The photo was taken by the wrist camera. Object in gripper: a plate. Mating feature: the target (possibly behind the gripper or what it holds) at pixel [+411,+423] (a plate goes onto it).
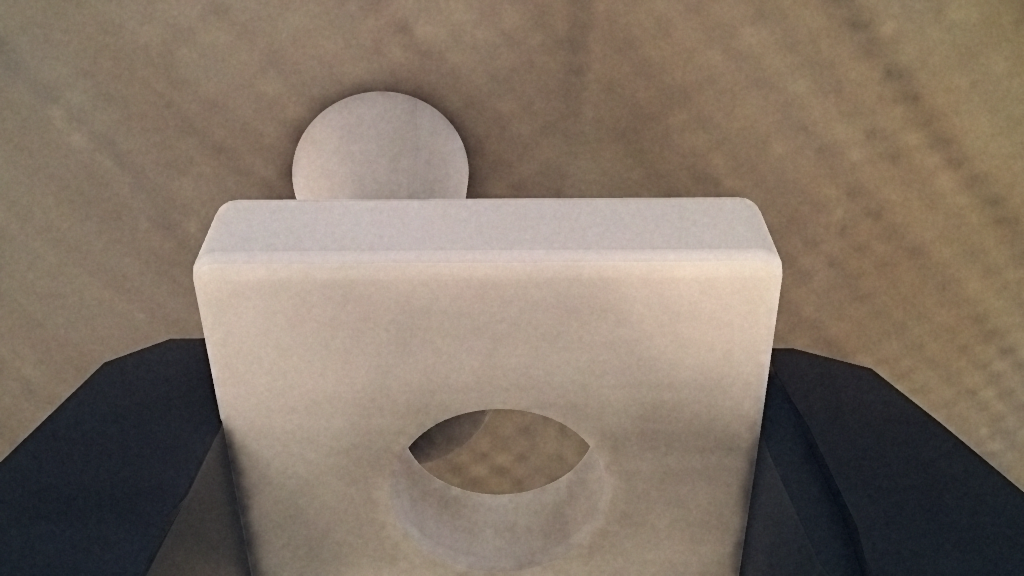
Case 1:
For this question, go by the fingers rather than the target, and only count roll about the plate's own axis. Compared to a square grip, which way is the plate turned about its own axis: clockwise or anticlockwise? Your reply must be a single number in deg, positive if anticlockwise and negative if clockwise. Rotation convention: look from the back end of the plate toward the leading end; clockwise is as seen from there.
+1

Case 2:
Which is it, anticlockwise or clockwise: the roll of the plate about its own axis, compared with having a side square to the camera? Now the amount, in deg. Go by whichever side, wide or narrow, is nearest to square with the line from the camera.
1° anticlockwise

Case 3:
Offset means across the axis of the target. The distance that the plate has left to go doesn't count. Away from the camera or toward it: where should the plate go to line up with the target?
Away from it

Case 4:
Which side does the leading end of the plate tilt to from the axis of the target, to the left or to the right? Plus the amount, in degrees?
8° right

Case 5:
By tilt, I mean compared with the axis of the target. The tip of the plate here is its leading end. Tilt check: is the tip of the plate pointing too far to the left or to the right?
right

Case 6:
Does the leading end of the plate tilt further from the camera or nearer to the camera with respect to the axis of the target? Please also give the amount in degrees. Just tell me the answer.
3° nearer

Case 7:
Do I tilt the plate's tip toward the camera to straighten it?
No.

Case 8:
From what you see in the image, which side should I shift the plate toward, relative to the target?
The left

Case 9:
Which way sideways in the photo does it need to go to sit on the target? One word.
left
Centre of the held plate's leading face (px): (494, 416)
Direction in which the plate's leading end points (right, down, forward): [-0.01, -0.54, 0.84]
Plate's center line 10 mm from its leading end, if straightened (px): (511, 486)
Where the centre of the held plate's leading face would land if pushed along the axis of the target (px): (486, 381)
